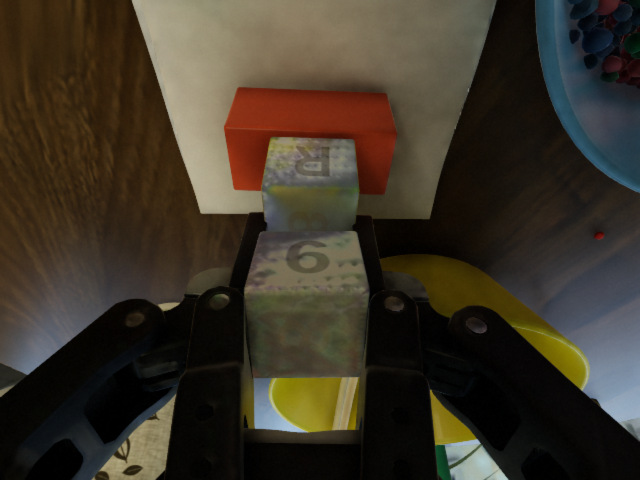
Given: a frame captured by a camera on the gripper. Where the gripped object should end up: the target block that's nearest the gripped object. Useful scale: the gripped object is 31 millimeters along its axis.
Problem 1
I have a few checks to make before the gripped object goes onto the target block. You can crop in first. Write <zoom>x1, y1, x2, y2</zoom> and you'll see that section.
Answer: <zoom>140, 140, 460, 460</zoom>
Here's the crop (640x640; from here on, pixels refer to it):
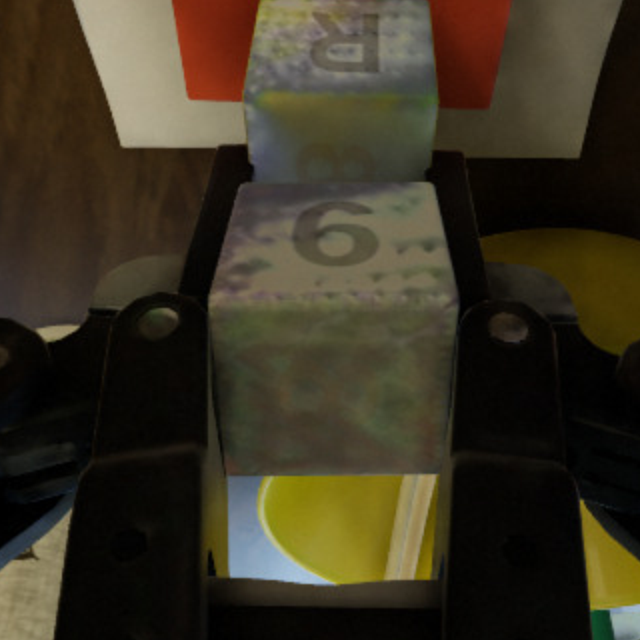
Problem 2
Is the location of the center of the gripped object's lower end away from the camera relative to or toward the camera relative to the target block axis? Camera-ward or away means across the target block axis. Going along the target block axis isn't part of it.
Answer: away
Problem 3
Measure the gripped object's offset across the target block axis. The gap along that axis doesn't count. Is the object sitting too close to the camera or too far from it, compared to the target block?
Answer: Too far
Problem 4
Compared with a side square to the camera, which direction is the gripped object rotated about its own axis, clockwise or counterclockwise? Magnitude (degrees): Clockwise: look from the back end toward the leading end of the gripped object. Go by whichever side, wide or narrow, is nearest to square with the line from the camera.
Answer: counterclockwise, 1°
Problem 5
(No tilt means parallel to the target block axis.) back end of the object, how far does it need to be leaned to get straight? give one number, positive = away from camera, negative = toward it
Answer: +17°
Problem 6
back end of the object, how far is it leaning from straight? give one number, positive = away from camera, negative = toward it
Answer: -17°
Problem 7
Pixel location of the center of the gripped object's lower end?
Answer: x=336, y=261
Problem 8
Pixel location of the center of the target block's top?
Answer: x=339, y=169
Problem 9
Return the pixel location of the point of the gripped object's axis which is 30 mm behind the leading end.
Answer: x=334, y=394
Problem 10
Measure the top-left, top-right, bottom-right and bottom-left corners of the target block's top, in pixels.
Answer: x=240, y=95, x=440, y=100, x=423, y=232, x=254, y=228
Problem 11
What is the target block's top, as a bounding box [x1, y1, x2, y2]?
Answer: [240, 95, 440, 232]
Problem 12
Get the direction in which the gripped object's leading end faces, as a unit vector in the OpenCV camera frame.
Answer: [-0.01, -0.48, 0.88]
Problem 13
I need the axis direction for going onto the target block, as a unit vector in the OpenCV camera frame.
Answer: [0.00, -0.72, 0.69]
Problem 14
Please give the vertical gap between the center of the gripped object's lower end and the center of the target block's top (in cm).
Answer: 1.2 cm
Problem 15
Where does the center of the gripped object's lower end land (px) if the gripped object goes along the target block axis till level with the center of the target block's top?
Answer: x=338, y=209
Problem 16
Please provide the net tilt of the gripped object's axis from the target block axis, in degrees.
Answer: 17°
